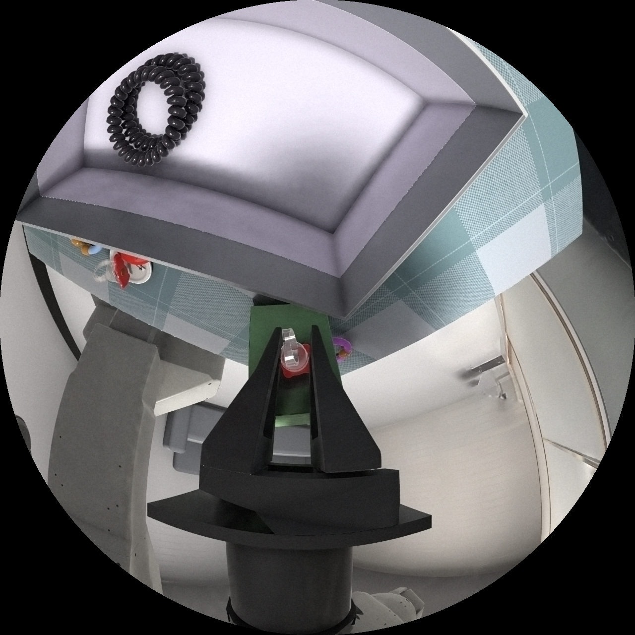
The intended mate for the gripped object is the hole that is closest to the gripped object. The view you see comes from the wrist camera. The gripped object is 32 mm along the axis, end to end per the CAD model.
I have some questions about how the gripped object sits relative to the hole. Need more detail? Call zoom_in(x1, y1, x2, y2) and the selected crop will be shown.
zoom_in(240, 310, 350, 420)
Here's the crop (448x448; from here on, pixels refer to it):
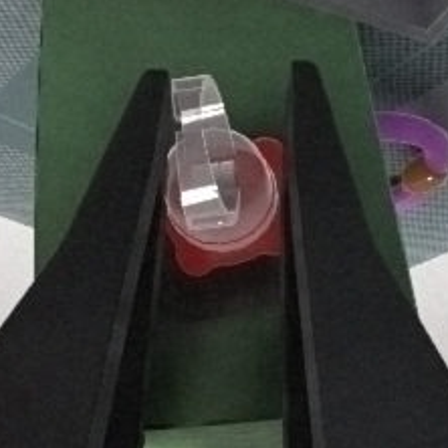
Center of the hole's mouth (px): (229, 218)
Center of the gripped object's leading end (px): (227, 205)
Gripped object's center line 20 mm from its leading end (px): (205, 157)
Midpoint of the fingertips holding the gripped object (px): (228, 86)
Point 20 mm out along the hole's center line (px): (231, 155)
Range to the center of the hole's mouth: 14.2 cm
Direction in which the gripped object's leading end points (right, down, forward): [0.06, 0.49, 0.87]
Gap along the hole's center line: 4.2 mm
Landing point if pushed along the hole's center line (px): (226, 217)
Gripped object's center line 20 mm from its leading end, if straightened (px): (229, 137)

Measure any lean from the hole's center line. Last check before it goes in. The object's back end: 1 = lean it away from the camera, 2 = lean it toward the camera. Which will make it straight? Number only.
1

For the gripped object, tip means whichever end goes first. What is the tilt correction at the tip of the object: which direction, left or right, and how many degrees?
Left, 8.8°
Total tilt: 12.4°
